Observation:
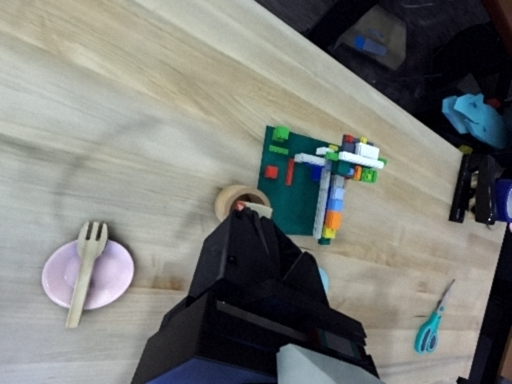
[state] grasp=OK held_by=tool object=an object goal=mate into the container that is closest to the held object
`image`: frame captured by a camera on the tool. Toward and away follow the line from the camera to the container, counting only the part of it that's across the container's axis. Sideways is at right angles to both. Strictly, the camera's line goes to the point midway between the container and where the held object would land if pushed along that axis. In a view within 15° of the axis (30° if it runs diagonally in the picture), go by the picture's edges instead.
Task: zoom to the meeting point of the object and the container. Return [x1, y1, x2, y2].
[200, 160, 300, 260]
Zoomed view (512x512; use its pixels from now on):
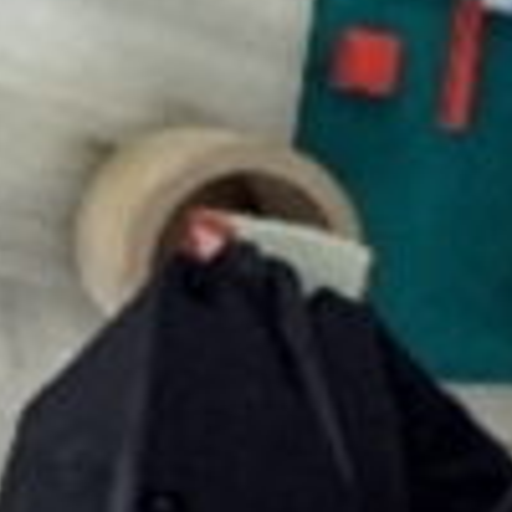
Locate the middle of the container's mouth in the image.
(248, 270)
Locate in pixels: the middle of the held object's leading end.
(242, 282)
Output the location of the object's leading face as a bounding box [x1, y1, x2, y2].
[164, 206, 316, 353]
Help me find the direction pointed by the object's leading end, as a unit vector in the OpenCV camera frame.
[-0.37, -0.08, 0.93]
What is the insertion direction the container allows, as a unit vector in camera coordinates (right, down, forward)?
[-0.36, -0.08, 0.93]
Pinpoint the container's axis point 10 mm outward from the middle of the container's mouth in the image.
(263, 278)
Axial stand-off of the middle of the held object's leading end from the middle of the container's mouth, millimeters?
Unclear at this size: about 0 to 11 mm. A closer look would help.
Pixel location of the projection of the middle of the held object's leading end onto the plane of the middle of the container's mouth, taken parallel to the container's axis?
(240, 280)
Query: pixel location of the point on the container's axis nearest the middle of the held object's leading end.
(250, 271)
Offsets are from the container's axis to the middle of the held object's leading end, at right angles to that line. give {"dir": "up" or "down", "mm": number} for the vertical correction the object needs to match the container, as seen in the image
{"dir": "up", "mm": 3}
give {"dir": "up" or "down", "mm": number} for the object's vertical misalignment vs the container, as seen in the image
{"dir": "down", "mm": 3}
